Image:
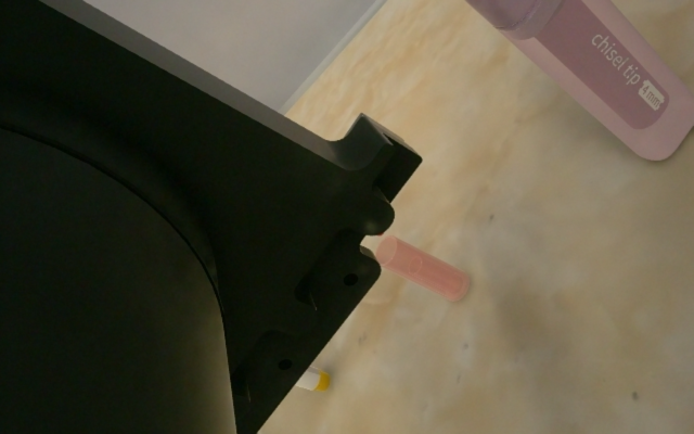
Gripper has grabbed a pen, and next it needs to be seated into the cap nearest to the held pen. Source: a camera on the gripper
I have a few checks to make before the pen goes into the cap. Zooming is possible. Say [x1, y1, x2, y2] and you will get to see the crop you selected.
[340, 180, 450, 290]
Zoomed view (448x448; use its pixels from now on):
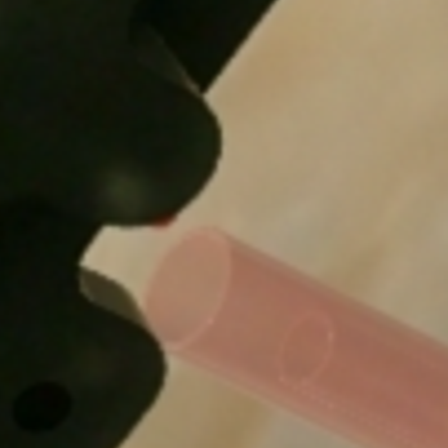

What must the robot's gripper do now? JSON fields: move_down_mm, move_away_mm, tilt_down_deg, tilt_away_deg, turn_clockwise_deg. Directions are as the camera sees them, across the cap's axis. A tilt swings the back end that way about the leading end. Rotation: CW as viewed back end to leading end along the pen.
{"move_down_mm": 5.2, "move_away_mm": 1.6, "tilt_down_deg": 0, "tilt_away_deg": 0, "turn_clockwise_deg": 0}

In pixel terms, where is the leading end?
(174, 220)

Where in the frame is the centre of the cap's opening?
(184, 288)

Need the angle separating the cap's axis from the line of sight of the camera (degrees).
55

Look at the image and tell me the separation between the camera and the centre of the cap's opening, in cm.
20.3 cm

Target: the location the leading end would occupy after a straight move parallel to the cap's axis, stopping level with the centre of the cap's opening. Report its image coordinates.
(218, 242)
